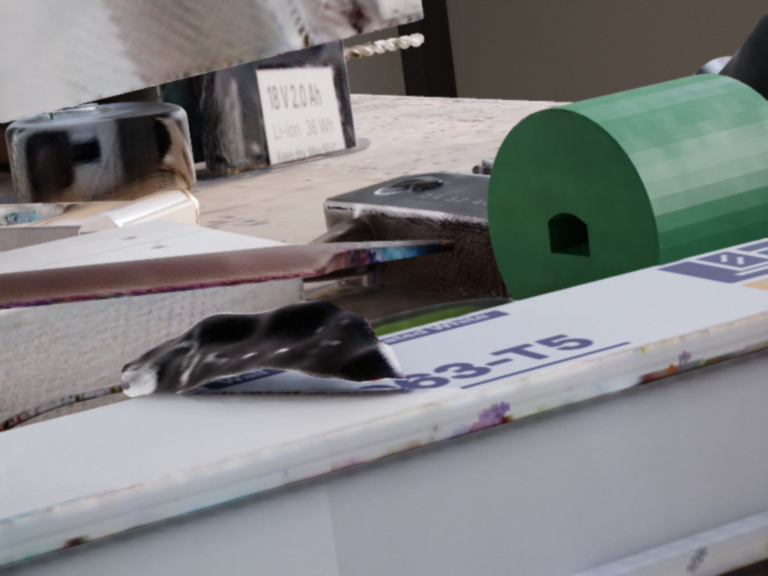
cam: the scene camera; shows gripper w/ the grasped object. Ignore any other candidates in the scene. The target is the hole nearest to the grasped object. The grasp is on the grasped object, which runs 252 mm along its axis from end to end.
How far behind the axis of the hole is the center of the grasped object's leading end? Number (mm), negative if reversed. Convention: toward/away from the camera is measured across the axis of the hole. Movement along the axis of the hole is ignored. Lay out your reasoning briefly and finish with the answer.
Leading end at (451,244), hole at (568,233)
Gap along the axis ≈ 28.9 mm
Pushed straight in, it lands at (545,220)
Its miss has a component of 18.9 px away from the viewer
Scale that way ≈ 2.74 px/mm
Offset = 18.9 / 2.74 = 6.9 mm
=> 6.9
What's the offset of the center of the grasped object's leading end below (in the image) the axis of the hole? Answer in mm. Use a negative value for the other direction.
-4.6
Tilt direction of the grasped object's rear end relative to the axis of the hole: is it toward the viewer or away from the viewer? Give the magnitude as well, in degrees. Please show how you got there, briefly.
If it were straight, the grasped object would be seen about 52° from end-on
It's seen about 51° from end-on
Its rear end leans 52 - 51 = 1° toward the viewer, so its leading end points away from the viewer
=> Toward, 1 degree
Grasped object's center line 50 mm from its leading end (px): (273,260)
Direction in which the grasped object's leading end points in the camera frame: [0.79, -0.08, 0.61]
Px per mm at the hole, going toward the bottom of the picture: 4.3
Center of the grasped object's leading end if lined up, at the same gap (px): (474,259)
